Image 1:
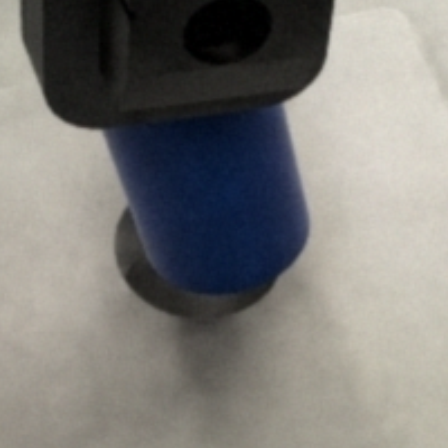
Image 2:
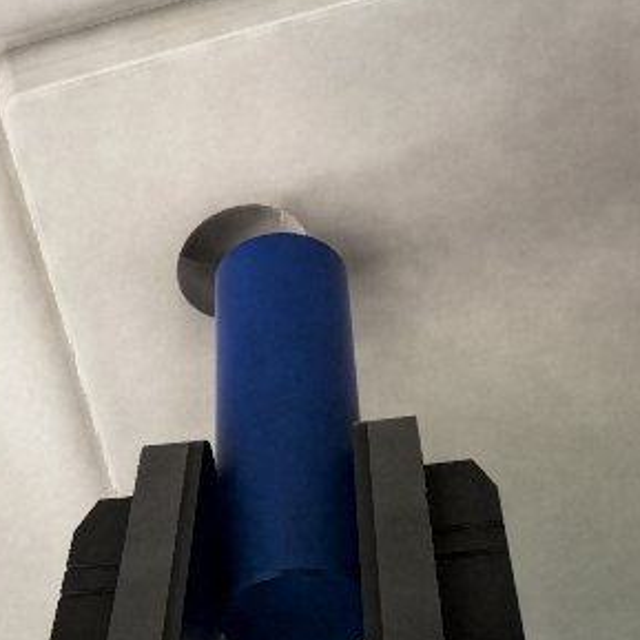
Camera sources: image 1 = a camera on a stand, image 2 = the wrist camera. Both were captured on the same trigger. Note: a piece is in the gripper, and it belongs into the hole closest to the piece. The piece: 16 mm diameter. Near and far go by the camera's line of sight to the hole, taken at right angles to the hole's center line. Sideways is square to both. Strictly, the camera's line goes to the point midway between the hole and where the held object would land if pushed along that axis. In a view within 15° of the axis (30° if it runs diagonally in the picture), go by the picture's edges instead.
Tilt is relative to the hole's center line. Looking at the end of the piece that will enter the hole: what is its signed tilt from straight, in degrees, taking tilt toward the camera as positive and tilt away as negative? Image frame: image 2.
6°
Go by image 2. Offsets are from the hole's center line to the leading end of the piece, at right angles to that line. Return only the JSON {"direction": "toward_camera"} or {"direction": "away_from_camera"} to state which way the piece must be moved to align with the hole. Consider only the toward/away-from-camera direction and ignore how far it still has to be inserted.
{"direction": "away_from_camera"}
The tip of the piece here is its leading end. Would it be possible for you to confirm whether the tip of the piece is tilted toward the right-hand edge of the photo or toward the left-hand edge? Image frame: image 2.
It is tilted toward the right-hand edge.
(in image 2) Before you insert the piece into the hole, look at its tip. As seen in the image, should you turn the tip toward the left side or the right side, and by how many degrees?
The left side, 15 degrees
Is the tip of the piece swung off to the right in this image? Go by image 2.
Yes.
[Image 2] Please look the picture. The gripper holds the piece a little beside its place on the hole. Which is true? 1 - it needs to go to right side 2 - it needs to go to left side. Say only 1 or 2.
2
